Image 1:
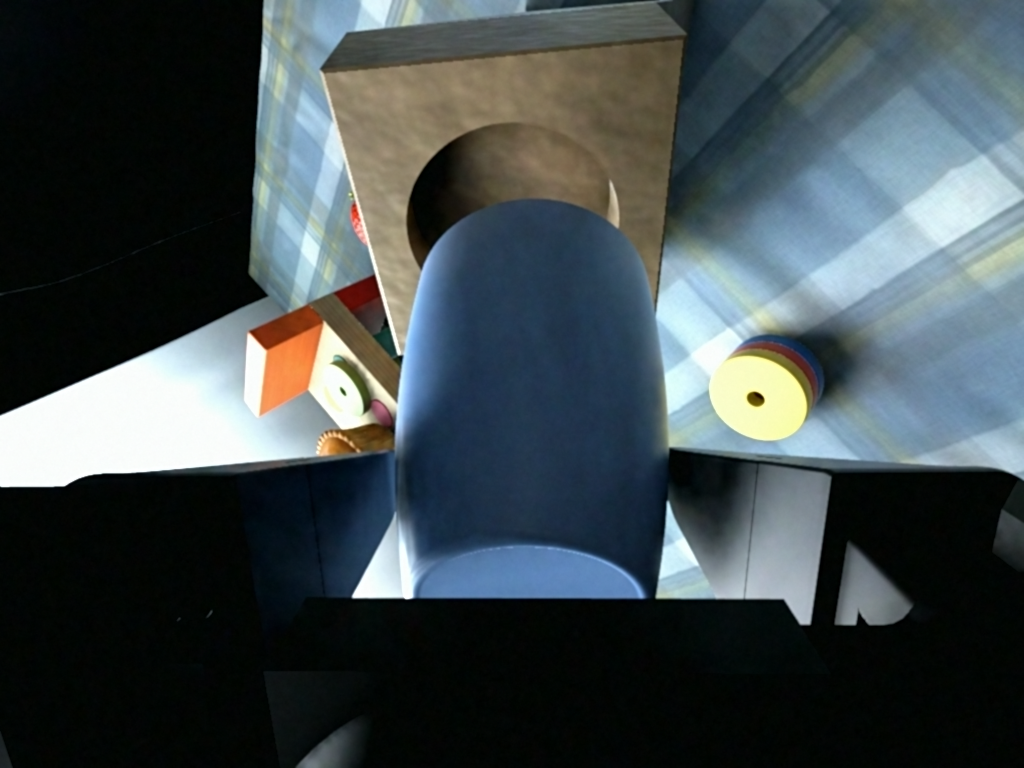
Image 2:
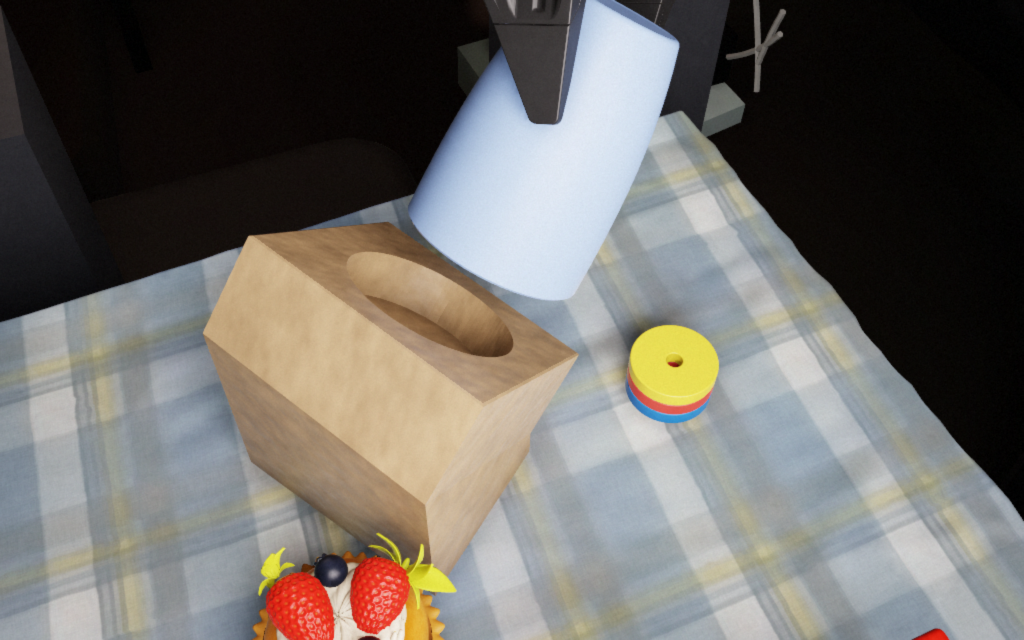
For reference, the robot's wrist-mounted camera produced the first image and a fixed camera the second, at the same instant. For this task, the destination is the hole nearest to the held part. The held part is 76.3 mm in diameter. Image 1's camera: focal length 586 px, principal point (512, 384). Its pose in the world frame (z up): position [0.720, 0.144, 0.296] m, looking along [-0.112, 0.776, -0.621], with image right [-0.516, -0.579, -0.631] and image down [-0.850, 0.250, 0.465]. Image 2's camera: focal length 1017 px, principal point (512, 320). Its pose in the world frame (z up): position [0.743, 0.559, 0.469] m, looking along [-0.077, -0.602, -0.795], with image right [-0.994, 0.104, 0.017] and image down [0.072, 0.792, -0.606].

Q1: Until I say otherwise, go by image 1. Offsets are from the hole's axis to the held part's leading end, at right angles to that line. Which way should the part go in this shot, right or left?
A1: It should go left.

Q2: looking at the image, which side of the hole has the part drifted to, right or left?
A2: right

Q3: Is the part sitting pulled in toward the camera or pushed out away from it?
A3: Pushed out away from the camera, 10 mm.

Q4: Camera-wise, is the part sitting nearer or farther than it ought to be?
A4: farther
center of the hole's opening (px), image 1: (512, 231)
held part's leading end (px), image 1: (533, 304)
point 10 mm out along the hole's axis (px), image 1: (513, 245)
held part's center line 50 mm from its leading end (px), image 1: (531, 411)
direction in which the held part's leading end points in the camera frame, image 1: [0.03, -0.69, 0.73]
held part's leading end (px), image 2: (492, 248)
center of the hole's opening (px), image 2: (431, 302)
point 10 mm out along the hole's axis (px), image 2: (442, 282)
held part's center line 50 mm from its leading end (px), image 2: (550, 141)
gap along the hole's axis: 3.2 cm
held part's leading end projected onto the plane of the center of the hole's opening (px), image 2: (455, 313)
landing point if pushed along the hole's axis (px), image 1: (528, 254)
